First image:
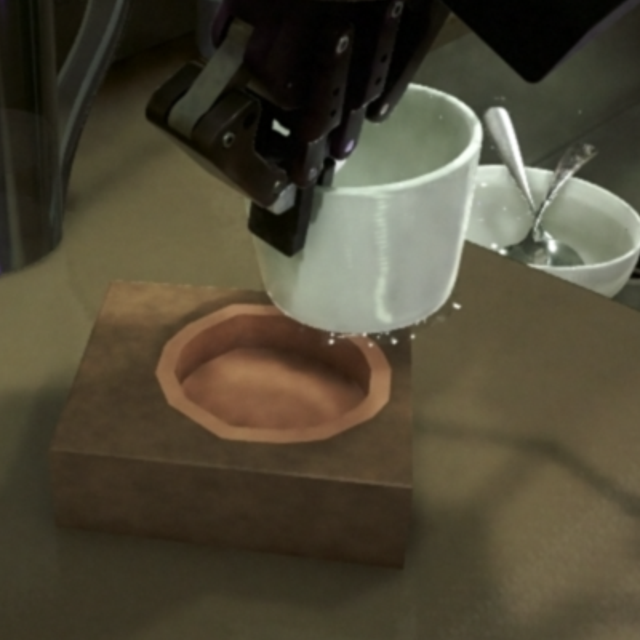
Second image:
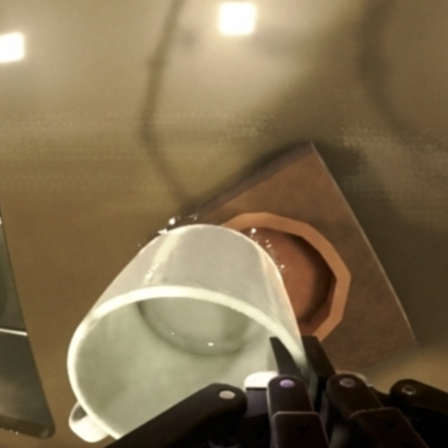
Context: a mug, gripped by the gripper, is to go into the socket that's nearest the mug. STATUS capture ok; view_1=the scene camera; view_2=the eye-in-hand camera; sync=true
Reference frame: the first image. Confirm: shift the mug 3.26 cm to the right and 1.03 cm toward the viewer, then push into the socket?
Not yet. That move goes the wrong way. Tilt the mug's rear end 4.2° to the right, pivoting on its leading end. Shift the mug 3.26 cm to the left and 1.03 cm toward the viewer. Then slide it straight in.
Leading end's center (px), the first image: [356, 287]
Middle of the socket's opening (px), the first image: [270, 368]
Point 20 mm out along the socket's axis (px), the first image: [271, 328]
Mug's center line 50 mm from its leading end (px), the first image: [354, 179]
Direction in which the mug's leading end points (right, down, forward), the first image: [0.15, 0.83, 0.53]
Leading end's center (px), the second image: [207, 290]
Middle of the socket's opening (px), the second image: [265, 293]
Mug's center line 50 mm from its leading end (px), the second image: [194, 358]
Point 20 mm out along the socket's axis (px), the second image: [263, 312]
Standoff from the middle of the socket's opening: 3.58 cm
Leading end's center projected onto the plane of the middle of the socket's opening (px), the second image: [218, 259]
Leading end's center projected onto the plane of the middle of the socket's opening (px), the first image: [351, 358]
